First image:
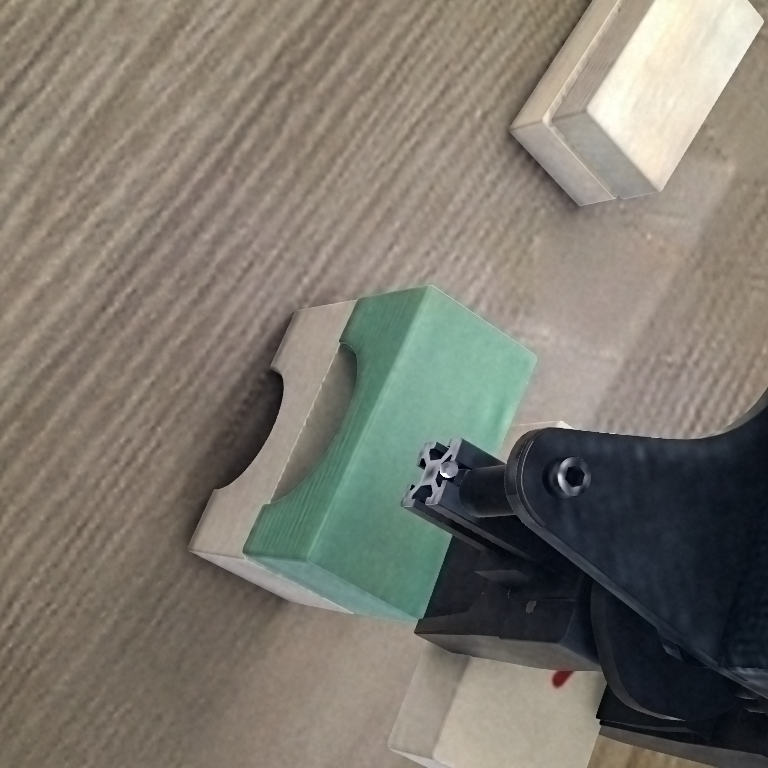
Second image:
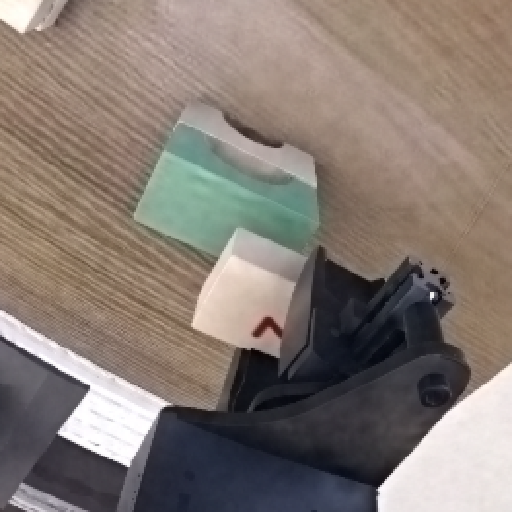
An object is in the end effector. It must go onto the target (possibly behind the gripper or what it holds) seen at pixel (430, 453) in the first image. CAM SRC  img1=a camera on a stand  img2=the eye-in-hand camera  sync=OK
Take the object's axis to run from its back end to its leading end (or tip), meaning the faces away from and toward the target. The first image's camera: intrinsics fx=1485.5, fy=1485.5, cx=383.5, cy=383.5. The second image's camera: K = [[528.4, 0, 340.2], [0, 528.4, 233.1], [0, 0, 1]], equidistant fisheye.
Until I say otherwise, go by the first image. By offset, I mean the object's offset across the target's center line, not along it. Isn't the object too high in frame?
No

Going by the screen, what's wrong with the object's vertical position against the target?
It's low

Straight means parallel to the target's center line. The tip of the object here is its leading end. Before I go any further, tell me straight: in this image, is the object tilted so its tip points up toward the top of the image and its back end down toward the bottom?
No

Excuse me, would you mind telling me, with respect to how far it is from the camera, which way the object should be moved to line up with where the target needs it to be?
Farther from the camera

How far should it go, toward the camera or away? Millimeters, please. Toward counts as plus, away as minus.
-3 mm
